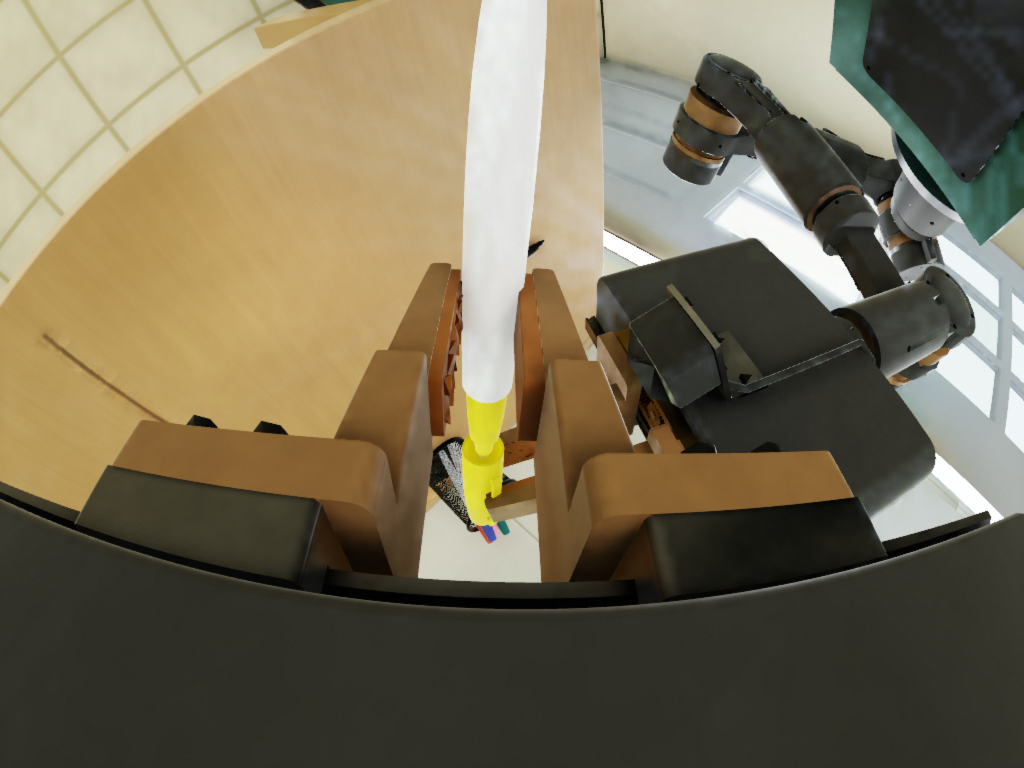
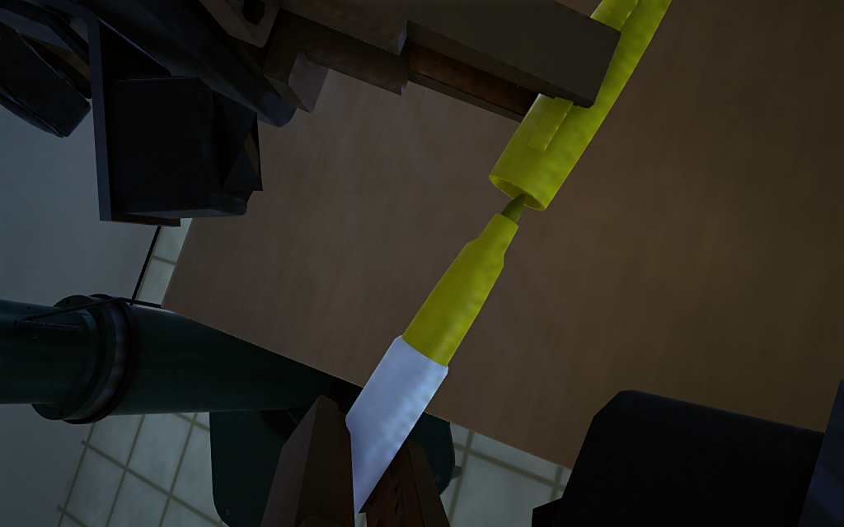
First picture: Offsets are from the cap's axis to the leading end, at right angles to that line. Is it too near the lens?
Yes
